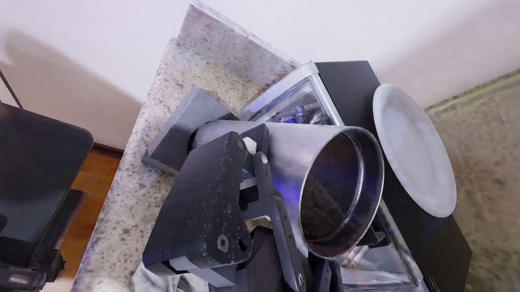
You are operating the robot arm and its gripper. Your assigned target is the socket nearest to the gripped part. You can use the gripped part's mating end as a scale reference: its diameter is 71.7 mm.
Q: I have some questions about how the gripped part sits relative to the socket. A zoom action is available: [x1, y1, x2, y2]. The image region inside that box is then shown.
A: [160, 22, 430, 292]
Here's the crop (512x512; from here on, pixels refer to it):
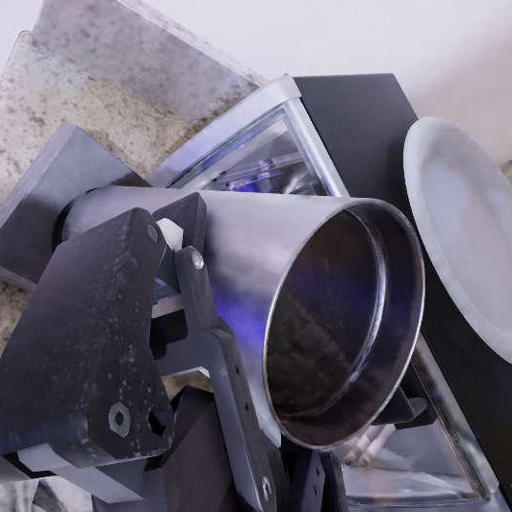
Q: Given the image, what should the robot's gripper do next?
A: Tilt the gripped part's rear end 4° to the left and 7° toward the bottom of the picture, pivoting on its leading end. Move the gripped part 2.2 mm to the left and 3.2 mm toward the bottom of the picture. Then slide it straight in.
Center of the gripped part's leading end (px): (112, 237)
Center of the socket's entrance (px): (104, 238)
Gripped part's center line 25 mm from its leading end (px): (128, 243)
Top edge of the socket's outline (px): (101, 187)
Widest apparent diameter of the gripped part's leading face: 104 px
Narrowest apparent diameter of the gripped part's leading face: 95 px
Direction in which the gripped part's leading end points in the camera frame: [-0.55, -0.14, 0.82]
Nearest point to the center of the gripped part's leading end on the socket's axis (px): (109, 242)
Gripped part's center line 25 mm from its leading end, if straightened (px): (126, 248)
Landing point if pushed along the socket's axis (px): (107, 233)
